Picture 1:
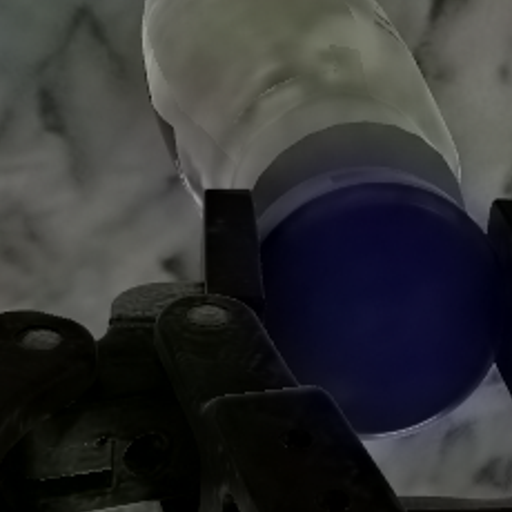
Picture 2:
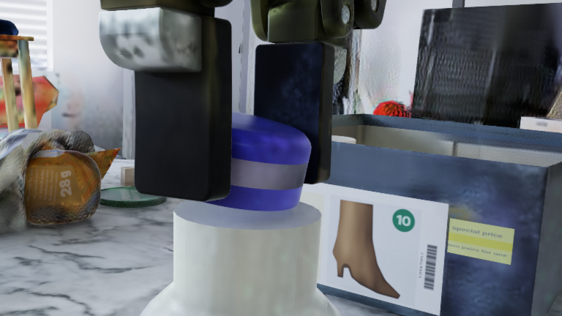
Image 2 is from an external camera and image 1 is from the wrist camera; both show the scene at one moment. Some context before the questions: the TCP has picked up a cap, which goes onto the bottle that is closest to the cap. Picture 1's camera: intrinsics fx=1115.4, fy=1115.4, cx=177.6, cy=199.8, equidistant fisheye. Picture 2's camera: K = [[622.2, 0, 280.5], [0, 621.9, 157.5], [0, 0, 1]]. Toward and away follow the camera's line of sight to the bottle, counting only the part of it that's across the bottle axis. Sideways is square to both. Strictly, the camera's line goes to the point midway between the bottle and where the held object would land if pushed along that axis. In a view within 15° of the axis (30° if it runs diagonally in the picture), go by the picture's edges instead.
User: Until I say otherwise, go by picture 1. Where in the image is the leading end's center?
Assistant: (360, 287)
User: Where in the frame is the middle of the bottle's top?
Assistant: (355, 230)
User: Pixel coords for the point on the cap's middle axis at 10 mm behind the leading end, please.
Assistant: (370, 306)
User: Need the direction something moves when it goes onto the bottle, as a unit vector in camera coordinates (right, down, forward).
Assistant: [-0.05, -0.34, 0.94]
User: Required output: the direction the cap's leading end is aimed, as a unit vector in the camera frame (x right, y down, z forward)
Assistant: [0.01, -0.20, 0.98]
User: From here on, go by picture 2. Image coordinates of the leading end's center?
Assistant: (222, 187)
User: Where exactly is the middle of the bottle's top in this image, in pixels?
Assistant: (248, 210)
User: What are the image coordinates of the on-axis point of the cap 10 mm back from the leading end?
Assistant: (230, 148)
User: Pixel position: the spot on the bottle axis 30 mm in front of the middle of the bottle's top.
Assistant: (254, 86)
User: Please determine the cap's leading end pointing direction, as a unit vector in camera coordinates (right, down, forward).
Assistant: [-0.20, 0.97, 0.17]
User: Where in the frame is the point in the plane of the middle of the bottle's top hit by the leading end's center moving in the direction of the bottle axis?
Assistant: (222, 205)
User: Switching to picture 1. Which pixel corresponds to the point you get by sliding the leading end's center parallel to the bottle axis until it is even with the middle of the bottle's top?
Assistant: (354, 275)
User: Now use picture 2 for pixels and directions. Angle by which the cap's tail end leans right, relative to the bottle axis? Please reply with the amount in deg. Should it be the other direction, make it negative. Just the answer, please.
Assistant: 8
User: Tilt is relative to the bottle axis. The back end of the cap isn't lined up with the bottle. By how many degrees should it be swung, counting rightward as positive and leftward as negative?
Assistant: -8°
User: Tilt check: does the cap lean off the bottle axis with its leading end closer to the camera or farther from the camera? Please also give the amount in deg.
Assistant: 2 deg farther
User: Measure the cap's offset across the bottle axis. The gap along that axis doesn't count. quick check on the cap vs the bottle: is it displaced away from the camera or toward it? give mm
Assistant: away from the camera, 4.2 mm
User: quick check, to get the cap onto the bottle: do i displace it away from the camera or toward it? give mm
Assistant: toward the camera, 4.2 mm
